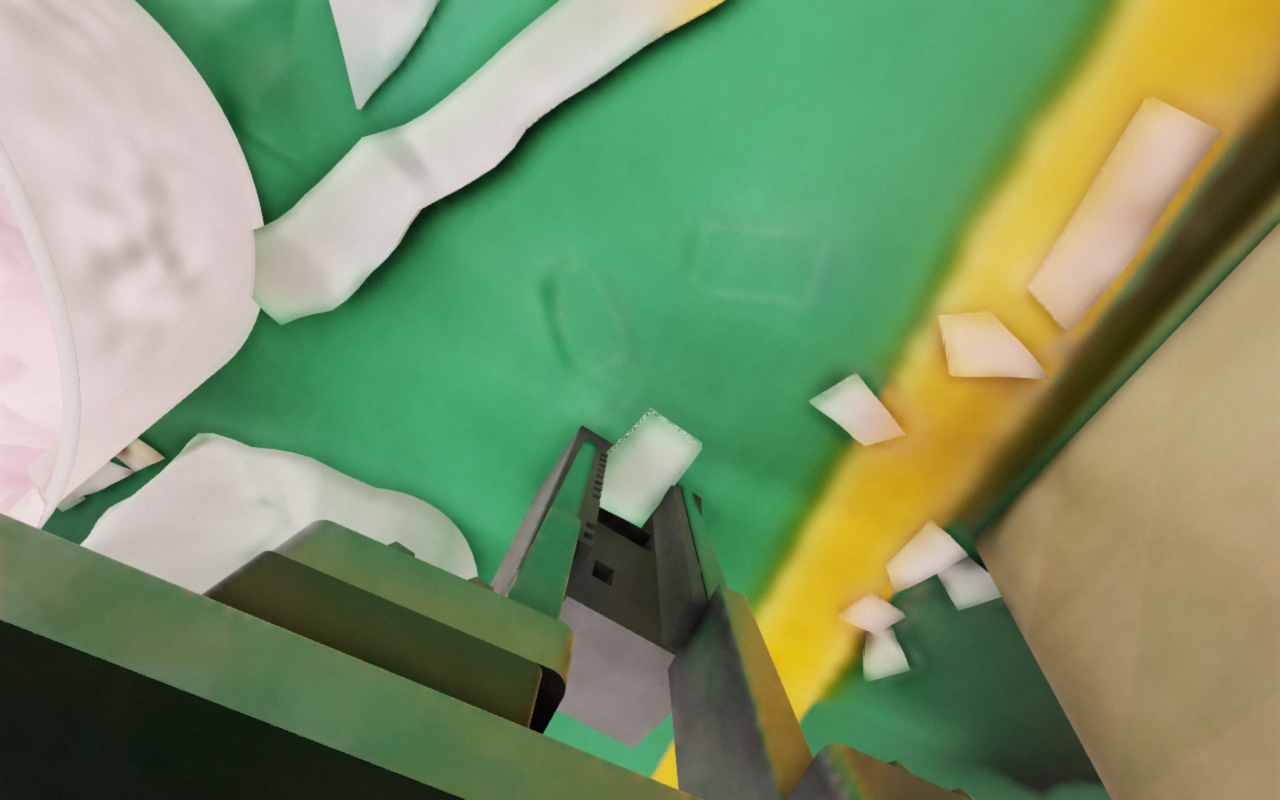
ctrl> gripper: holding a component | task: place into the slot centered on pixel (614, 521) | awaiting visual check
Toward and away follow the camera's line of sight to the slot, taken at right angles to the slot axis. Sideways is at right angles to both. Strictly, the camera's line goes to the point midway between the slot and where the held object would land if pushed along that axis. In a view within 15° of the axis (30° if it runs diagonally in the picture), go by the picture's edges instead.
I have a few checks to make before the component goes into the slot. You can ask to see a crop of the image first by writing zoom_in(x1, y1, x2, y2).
zoom_in(450, 360, 730, 640)
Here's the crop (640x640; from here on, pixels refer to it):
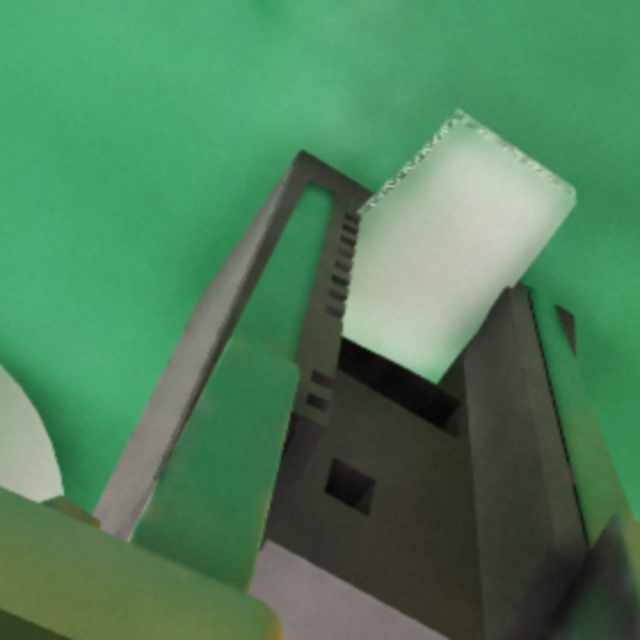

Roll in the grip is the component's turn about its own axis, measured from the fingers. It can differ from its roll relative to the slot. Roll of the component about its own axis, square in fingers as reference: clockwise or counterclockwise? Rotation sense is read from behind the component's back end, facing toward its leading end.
Counterclockwise

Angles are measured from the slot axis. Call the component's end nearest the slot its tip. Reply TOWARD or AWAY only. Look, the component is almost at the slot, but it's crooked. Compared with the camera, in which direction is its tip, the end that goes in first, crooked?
AWAY

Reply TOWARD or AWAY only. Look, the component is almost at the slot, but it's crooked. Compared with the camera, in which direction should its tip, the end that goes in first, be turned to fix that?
TOWARD

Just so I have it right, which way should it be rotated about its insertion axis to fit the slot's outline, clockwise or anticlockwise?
Clockwise

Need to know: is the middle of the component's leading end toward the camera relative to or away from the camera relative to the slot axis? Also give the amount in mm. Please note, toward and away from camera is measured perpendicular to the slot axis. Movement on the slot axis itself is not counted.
Toward, 10.4 mm

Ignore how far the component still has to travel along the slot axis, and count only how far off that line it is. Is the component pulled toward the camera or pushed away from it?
pulled

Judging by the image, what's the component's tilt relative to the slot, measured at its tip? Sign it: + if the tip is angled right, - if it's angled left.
-3°

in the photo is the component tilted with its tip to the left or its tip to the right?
left

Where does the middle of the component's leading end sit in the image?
(362, 338)

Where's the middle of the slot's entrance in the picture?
(376, 369)

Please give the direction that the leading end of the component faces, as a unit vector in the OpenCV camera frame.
[-0.57, 0.71, 0.42]

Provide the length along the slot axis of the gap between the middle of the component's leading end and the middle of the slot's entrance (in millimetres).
9.5 mm

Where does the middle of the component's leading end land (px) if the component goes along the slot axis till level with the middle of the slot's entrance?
(324, 386)

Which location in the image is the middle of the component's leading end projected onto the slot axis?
(412, 323)
